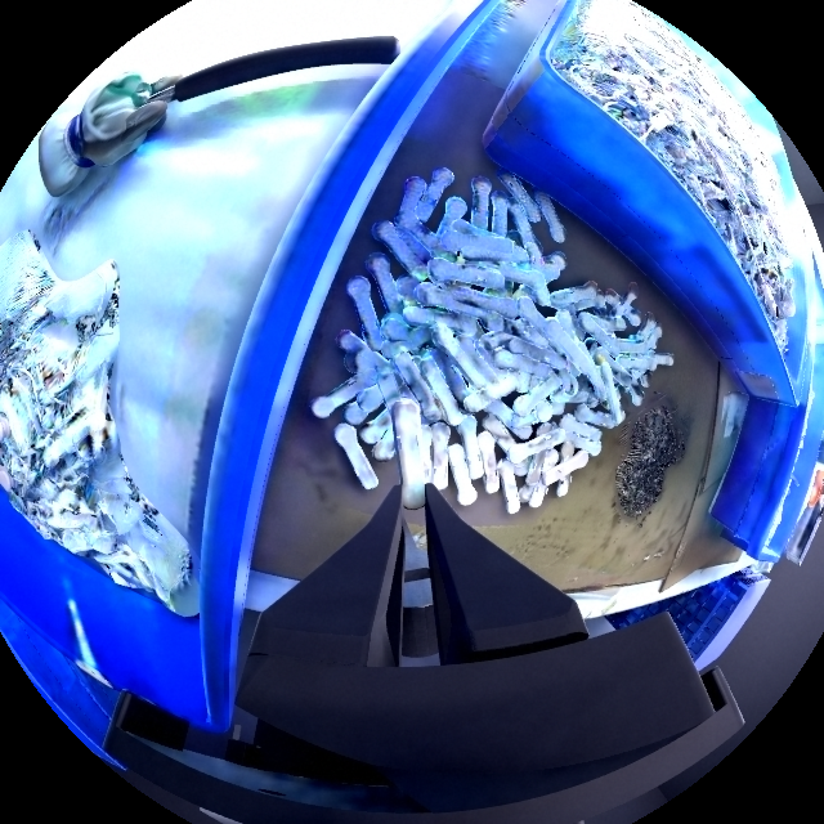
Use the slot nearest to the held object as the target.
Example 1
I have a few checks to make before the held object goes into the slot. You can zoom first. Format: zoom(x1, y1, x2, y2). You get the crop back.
zoom(300, 390, 590, 680)
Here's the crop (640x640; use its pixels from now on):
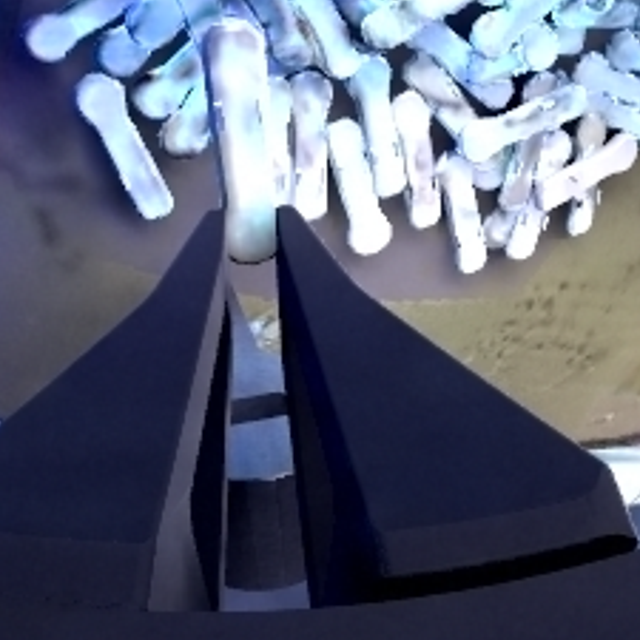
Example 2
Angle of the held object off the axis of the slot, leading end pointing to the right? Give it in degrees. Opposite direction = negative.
0
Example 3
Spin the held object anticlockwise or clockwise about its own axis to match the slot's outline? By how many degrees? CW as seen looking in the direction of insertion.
2 degrees anticlockwise
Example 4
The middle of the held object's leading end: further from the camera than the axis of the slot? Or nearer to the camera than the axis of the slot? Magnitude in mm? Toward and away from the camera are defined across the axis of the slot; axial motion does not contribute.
0 mm
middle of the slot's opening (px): [247, 409]
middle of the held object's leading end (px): [254, 263]
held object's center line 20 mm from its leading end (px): [243, 152]
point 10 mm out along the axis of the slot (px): [242, 369]
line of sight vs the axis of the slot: 49 degrees
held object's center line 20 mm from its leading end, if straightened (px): [244, 153]
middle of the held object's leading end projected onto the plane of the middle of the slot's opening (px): [269, 405]
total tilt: 1 degree
